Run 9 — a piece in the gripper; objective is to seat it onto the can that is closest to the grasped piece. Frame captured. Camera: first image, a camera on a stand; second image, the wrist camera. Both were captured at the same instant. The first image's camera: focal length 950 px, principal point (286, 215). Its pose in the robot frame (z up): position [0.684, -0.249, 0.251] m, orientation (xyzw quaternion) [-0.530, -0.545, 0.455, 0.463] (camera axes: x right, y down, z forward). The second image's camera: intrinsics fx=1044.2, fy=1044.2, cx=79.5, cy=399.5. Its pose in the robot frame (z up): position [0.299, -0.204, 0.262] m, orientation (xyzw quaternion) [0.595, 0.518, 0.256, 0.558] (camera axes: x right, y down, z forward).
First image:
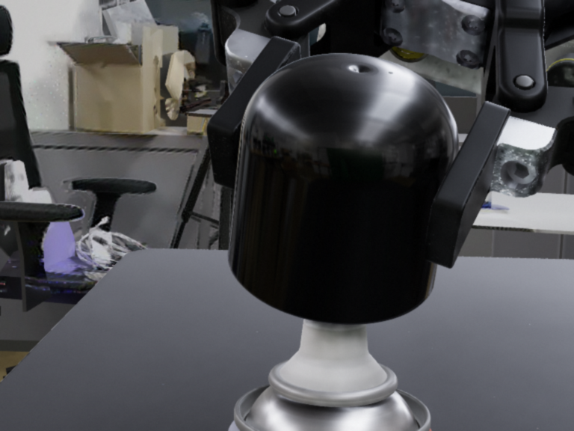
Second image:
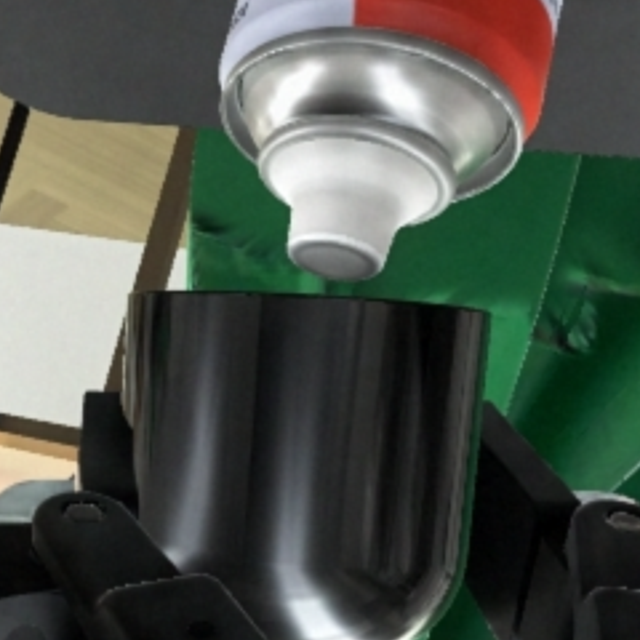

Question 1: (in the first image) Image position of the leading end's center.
(331, 262)

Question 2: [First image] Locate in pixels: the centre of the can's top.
(334, 317)

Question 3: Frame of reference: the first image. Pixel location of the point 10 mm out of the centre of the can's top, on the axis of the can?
(335, 278)

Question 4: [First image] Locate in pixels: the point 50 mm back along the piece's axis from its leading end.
(358, 81)

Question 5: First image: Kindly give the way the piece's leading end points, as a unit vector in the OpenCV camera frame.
[-0.10, 0.86, 0.50]

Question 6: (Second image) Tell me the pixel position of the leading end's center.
(303, 304)

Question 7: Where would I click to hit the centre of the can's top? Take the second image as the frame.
(333, 262)

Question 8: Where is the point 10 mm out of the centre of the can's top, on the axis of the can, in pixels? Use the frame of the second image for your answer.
(320, 318)

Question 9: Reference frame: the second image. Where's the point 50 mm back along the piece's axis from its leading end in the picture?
(279, 630)

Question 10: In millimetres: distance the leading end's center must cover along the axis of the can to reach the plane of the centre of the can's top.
12 mm

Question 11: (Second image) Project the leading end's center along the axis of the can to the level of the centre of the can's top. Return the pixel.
(320, 233)

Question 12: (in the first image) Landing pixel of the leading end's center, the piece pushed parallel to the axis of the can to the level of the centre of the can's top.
(329, 307)

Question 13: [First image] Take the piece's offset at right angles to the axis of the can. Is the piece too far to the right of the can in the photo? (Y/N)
N

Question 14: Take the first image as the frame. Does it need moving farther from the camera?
No.

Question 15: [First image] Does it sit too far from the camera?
Yes.

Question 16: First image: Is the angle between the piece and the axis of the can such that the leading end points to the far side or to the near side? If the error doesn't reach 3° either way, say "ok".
Far side

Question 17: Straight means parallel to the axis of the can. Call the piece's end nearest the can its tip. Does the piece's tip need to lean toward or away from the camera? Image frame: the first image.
It needs to lean toward the camera.

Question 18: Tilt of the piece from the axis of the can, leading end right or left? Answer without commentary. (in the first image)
Left

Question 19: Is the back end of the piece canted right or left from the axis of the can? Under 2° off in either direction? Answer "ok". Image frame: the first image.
Right

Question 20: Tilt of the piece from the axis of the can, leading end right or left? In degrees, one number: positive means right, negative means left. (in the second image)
-9

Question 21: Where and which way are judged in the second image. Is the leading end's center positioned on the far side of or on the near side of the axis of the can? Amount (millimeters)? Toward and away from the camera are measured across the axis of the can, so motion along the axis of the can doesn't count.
Near side, 9 mm

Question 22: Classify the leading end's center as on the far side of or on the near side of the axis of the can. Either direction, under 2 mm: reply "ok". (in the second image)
Near side
